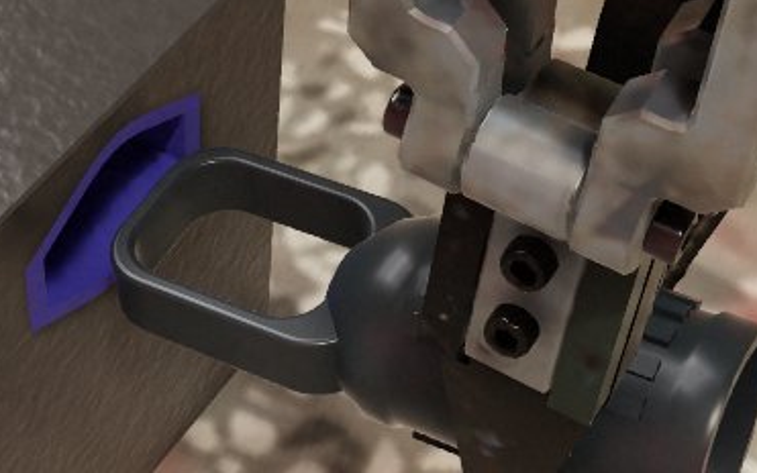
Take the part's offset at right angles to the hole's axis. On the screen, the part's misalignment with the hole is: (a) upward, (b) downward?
(a) upward
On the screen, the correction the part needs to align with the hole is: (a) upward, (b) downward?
(b) downward
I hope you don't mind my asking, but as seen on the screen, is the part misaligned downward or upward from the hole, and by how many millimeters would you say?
Upward, 0.6 mm
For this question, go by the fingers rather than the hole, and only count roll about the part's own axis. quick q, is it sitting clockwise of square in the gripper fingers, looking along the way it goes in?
no
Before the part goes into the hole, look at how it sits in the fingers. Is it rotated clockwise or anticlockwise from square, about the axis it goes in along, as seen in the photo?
It's rotated anticlockwise from square.
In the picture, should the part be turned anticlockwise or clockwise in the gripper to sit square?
clockwise
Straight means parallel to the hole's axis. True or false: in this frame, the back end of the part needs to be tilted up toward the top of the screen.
False
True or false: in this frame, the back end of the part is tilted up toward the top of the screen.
True
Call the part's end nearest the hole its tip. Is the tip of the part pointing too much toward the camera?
No
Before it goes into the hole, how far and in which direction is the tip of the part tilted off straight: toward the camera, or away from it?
6° away from the camera
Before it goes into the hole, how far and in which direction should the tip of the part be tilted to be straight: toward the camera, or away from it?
6° toward the camera
